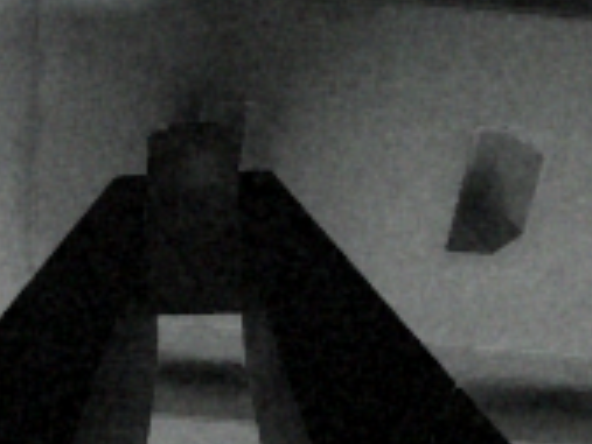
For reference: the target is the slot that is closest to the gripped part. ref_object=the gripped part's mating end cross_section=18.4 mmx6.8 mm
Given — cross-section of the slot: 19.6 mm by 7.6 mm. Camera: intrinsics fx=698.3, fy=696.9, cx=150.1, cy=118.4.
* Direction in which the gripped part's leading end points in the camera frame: [0.07, -0.21, 0.97]
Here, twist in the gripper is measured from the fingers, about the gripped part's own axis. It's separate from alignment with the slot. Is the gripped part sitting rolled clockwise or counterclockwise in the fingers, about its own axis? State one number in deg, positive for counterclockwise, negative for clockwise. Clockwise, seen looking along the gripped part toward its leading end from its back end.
-0.1
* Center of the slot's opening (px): (223, 170)
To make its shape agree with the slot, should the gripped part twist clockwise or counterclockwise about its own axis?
Clockwise
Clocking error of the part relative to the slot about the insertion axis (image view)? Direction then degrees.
CCW 9.1 deg
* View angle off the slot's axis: 22.8°
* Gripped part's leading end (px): (196, 189)
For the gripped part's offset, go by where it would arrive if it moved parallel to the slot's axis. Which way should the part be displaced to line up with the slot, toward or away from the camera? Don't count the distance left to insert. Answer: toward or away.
toward
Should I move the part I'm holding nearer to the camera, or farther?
I should move it nearer.
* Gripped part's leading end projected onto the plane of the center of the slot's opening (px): (196, 185)
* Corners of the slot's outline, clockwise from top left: (203, 99), (260, 104), (241, 237), (187, 233)
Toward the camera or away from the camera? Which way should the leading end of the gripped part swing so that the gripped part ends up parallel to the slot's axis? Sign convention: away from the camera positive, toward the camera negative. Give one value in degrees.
-6.1
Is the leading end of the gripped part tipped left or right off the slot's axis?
Right
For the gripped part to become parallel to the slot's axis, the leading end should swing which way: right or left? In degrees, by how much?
Left, 2.5°
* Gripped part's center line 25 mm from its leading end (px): (194, 267)
